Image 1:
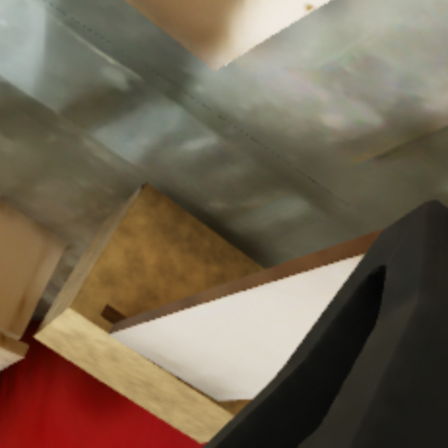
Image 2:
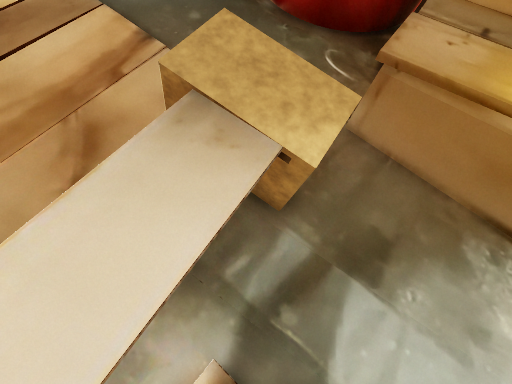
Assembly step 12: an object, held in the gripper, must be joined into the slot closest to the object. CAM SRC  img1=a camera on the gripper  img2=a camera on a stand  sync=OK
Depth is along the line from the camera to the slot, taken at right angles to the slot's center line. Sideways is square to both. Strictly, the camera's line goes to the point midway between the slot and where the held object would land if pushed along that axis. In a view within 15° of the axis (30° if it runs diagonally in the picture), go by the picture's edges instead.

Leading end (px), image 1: (166, 363)
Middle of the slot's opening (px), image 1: (158, 346)
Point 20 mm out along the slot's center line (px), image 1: (179, 336)
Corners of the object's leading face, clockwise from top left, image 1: (113, 323), (223, 390), (218, 401), (107, 334)
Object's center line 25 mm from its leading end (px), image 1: (187, 359)
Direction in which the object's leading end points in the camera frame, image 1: [-0.54, 0.07, 0.84]
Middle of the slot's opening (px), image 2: (245, 131)
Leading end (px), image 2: (236, 120)
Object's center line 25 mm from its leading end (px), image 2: (206, 151)
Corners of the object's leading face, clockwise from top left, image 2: (192, 88), (284, 145), (281, 151), (192, 96)
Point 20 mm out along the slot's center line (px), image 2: (222, 158)
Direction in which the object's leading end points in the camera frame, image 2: [0.49, -0.68, 0.54]
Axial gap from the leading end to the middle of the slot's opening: 0.5 mm
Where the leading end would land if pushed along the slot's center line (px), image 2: (237, 119)
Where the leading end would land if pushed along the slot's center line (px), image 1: (165, 363)
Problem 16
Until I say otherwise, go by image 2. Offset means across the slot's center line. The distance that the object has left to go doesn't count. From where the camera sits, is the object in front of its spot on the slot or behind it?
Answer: in front
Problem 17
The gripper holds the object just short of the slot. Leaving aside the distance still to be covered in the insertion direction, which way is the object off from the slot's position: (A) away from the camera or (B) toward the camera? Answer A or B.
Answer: B
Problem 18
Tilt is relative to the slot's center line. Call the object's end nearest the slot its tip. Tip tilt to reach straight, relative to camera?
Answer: 8.2° toward the camera.
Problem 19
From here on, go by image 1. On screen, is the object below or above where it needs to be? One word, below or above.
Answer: below
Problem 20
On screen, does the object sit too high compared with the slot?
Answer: No
